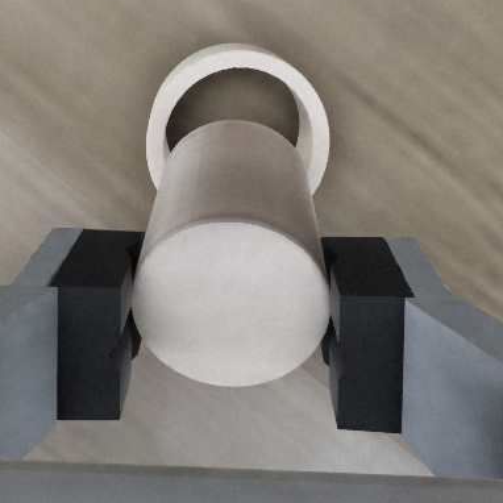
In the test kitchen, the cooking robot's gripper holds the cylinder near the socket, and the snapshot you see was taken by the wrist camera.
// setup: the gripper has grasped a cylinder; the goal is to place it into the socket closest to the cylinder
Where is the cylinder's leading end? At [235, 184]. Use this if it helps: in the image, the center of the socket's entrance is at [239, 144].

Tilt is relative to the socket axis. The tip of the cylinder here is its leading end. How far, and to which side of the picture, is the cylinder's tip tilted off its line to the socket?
11° to the right

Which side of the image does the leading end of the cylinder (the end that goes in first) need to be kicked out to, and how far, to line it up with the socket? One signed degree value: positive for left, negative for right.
11°

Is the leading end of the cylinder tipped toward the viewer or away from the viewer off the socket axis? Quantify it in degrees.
Toward, 11°

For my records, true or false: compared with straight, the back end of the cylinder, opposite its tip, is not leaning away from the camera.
False

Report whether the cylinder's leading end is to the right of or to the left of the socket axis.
Left

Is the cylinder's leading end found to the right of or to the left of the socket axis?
Left

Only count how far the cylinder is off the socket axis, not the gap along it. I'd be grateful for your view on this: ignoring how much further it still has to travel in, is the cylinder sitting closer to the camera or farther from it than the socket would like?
farther
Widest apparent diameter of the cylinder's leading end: 146 px
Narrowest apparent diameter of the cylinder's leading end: 128 px
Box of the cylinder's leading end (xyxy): [162, 117, 308, 246]
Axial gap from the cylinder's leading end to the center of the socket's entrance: 8.1 mm
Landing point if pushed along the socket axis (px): [231, 169]
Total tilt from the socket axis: 16°
